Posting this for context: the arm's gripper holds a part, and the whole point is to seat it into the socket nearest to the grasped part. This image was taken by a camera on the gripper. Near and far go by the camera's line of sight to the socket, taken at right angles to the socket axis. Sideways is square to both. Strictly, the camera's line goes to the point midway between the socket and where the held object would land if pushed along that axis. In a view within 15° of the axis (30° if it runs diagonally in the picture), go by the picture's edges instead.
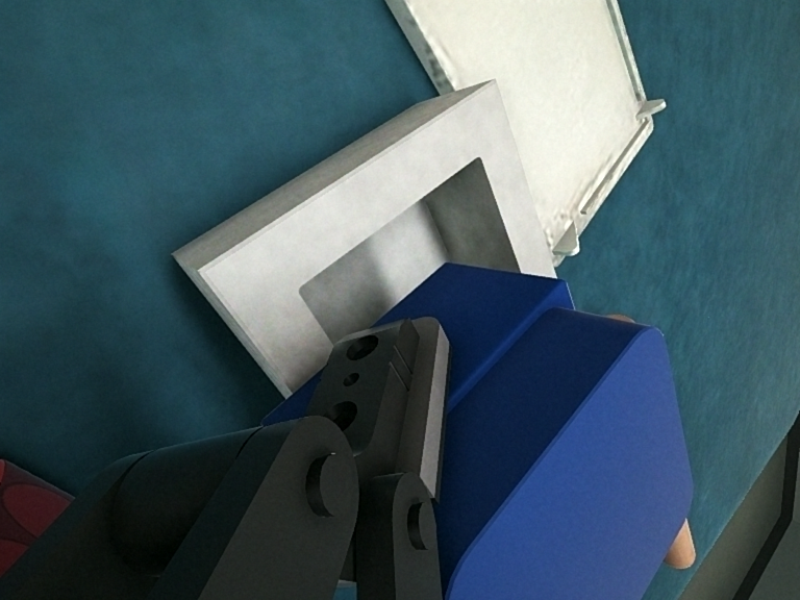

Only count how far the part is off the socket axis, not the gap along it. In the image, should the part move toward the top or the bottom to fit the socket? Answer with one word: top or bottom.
top

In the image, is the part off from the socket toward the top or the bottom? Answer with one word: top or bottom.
bottom

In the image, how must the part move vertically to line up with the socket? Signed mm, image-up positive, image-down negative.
+30 mm
